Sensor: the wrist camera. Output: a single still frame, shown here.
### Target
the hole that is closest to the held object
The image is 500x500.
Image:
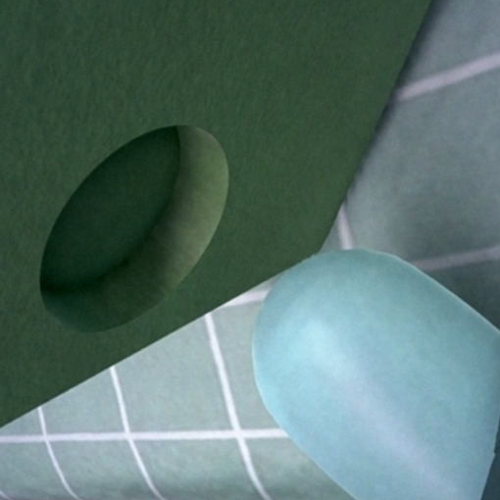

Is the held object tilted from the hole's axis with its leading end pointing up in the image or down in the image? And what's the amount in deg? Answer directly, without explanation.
up, 4°
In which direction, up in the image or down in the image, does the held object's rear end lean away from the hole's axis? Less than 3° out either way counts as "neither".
down
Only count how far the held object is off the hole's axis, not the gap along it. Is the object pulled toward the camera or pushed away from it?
pushed
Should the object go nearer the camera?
Yes
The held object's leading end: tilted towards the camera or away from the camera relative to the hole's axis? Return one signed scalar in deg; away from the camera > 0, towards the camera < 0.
+1
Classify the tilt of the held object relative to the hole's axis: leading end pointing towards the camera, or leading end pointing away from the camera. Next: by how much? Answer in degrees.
away, 1°
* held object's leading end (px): (279, 287)
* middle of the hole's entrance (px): (147, 235)
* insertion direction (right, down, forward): [-0.78, -0.55, 0.31]
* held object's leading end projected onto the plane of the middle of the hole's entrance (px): (221, 245)
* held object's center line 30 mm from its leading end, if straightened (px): (434, 403)
